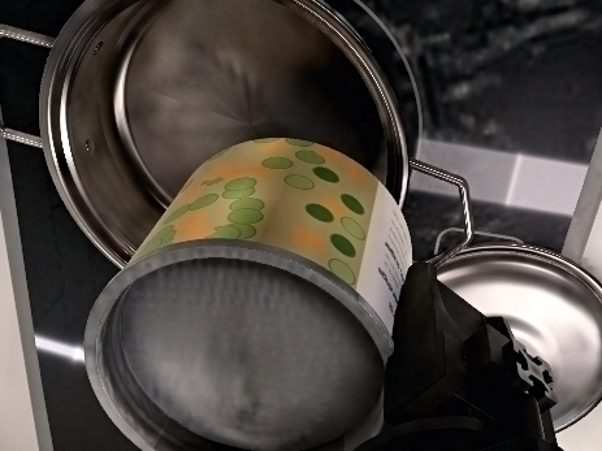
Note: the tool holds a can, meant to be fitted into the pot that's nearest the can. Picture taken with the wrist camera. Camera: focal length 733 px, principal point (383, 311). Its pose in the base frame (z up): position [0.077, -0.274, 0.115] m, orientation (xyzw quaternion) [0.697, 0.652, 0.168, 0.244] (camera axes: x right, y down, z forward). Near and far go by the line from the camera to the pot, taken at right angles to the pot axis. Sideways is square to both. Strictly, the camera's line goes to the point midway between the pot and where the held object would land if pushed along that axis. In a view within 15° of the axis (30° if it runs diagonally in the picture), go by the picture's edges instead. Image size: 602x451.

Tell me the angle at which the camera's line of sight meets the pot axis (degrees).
28 degrees
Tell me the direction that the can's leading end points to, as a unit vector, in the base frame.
[-0.01, 0.00, -1.00]
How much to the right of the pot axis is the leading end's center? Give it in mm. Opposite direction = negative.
26.4
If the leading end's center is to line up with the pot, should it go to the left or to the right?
Left
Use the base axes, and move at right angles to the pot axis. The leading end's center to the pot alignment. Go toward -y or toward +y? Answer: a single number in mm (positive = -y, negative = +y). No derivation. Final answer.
17.0
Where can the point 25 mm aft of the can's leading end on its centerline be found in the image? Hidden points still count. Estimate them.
(272, 304)
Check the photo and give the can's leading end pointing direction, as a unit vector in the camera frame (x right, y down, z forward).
[0.08, -0.57, 0.82]
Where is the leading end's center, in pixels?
(291, 252)
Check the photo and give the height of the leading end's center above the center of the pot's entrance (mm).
10.7 mm
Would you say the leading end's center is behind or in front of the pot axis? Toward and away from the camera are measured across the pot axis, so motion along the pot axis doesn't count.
Behind
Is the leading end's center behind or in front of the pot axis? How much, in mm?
Behind, 8.4 mm
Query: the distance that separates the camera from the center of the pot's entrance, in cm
20.5 cm
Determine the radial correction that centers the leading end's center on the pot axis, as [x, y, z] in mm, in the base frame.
[-21.8, -17.0, 0.0]
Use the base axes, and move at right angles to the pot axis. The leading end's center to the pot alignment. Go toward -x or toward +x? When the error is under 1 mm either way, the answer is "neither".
-x
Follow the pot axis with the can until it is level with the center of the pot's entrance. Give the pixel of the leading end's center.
(298, 234)
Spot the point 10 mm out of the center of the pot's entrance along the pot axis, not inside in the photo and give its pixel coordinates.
(213, 180)
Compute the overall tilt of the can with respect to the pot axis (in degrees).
0 degrees
